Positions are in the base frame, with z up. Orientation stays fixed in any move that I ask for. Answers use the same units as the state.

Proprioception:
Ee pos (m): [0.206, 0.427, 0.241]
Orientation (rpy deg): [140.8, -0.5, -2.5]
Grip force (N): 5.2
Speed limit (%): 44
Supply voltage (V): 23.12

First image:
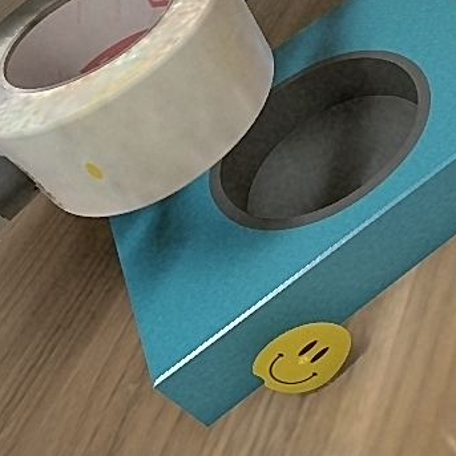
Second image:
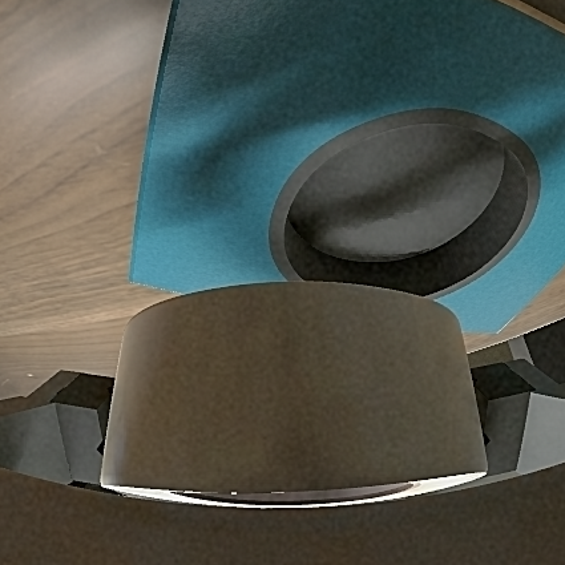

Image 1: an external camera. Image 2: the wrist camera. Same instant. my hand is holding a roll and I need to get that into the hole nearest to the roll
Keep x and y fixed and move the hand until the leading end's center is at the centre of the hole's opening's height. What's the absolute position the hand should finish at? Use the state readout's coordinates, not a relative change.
[0.206, 0.427, 0.202]
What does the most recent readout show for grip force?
5.2 N
